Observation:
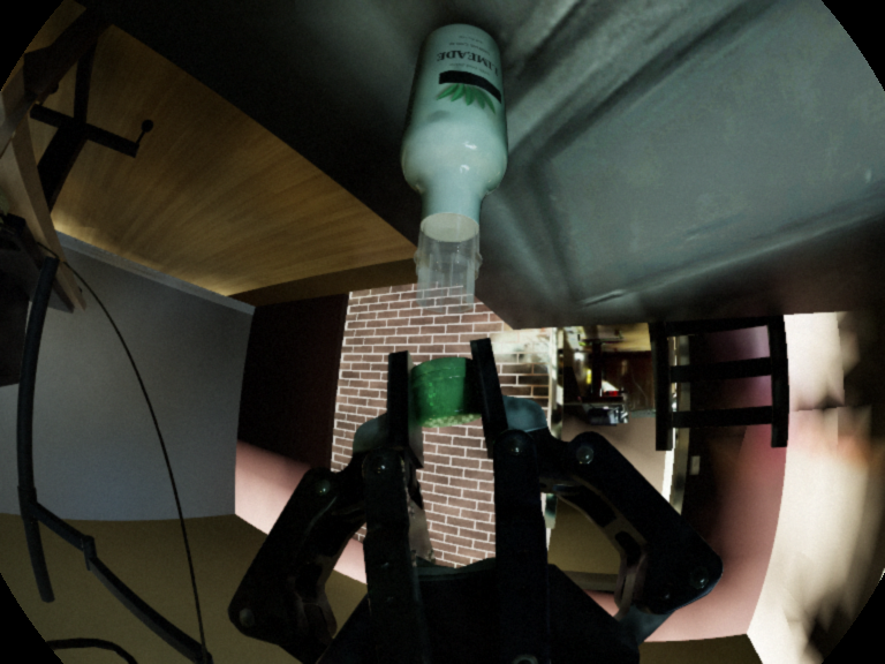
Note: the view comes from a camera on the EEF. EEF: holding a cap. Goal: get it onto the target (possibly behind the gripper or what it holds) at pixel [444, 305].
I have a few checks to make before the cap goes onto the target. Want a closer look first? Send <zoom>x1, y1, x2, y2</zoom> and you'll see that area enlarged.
<zoom>330, 280, 530, 480</zoom>
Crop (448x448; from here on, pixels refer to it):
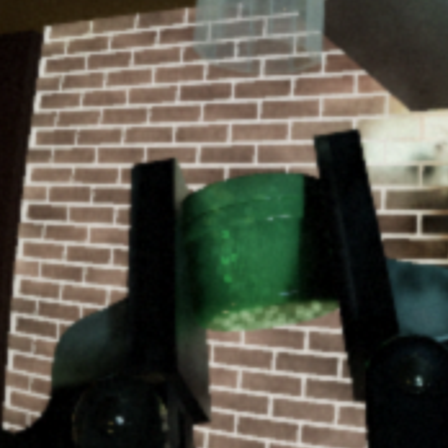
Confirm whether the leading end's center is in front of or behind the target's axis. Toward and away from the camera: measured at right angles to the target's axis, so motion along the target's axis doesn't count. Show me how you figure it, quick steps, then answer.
Leading end at (253, 199), target at (257, 56)
Gap along the axis ≈ 21.8 mm
Pushed straight on, it lands at (260, 71)
Its miss has a component of 14.9 px away from the viewer
Scale that way ≈ 1.76 px/mm
Offset = 14.9 / 1.76 = 8.5 mm
So: behind
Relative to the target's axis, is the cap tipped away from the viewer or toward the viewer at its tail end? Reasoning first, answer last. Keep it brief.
If it were straight, the cap would be seen about 83° from end-on
It's seen about 72° from end-on
Its tail end leans 83 - 72 = 11° toward the viewer, so its leading end points away from the viewer
So: toward
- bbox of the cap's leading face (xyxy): [177, 171, 328, 223]
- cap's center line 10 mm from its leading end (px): (261, 258)
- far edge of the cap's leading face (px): (254, 221)
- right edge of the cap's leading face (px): (328, 189)
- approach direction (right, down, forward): [0.06, -0.97, 0.22]
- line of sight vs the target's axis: 73°
